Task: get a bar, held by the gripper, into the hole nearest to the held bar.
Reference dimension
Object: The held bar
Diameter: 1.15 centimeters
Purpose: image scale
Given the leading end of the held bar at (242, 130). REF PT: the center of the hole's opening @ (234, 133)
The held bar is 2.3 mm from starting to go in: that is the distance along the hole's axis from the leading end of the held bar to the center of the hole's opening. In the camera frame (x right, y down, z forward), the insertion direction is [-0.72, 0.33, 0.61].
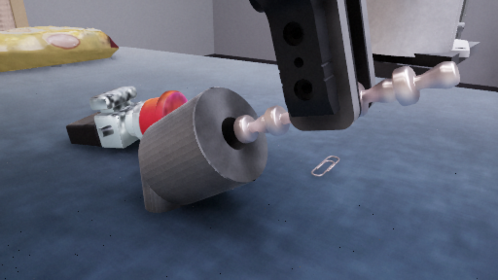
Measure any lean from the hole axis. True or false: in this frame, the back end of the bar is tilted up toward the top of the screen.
False
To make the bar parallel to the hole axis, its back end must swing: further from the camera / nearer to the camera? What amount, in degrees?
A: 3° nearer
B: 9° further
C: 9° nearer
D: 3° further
D
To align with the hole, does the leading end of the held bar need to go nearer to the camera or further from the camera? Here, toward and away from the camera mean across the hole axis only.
Nearer
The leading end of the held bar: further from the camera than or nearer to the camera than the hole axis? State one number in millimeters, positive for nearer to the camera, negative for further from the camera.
-2.7
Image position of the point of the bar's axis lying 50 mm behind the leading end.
(356, 99)
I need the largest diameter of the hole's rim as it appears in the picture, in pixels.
35 px
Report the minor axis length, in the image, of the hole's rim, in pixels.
22 px
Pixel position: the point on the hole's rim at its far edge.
(244, 128)
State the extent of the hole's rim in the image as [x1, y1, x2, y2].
[221, 117, 246, 150]
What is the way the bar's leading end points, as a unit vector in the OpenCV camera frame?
[-0.75, 0.18, 0.64]
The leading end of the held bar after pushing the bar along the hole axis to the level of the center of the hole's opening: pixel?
(238, 132)
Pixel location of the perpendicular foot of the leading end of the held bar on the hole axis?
(238, 131)
